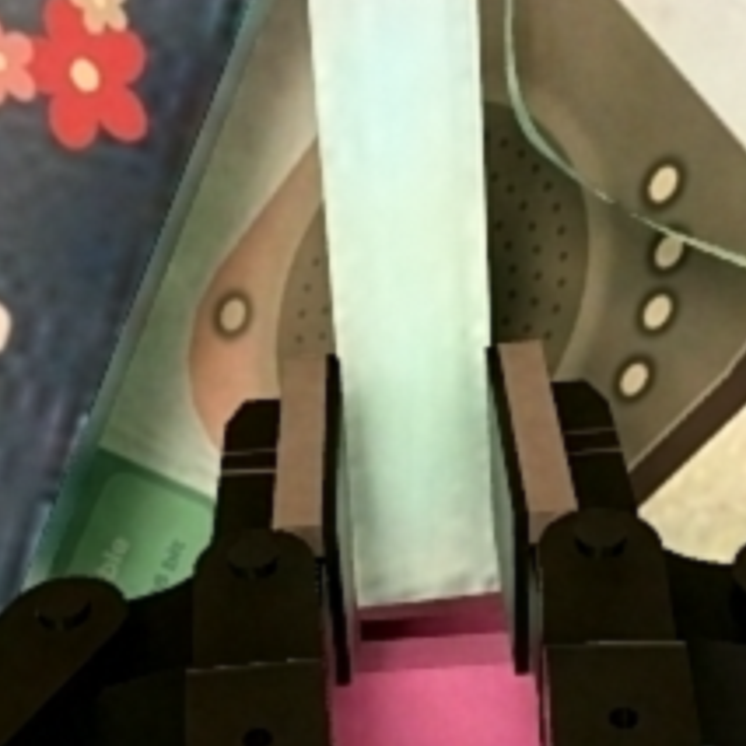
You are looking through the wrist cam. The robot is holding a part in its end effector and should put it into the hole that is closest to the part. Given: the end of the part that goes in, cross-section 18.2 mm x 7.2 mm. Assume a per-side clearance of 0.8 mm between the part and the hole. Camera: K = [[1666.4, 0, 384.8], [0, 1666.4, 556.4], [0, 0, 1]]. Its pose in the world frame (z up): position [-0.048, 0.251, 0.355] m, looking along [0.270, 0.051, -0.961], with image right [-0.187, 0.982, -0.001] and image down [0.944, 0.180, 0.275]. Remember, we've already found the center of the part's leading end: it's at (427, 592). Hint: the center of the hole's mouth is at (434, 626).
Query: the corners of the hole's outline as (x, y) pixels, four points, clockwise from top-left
(359, 621), (505, 611), (511, 631), (359, 642)
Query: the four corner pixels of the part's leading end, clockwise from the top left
(356, 587), (494, 576), (500, 598), (357, 609)
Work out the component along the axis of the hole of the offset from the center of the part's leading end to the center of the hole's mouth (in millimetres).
7
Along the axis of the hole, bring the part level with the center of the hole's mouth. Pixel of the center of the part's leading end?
(430, 644)
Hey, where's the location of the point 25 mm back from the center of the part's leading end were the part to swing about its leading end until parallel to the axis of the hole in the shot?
(415, 398)
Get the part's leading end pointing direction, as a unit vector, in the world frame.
[0.96, 0.25, -0.10]
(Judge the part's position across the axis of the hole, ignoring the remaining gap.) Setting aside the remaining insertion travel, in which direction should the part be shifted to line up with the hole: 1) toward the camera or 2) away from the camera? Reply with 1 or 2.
2
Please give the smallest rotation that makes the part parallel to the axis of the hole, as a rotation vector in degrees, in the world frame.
[1, -6, 0]
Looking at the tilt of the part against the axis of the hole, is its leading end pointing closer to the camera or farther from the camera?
farther
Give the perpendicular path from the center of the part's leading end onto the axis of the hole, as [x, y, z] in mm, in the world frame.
[-0.2, 0.7, -7.2]
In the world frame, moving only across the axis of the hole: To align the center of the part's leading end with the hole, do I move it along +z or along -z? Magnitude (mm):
7 mm -z
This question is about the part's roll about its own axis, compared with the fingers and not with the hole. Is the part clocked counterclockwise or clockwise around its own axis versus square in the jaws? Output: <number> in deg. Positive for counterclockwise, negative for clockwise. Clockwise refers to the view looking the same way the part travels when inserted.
2
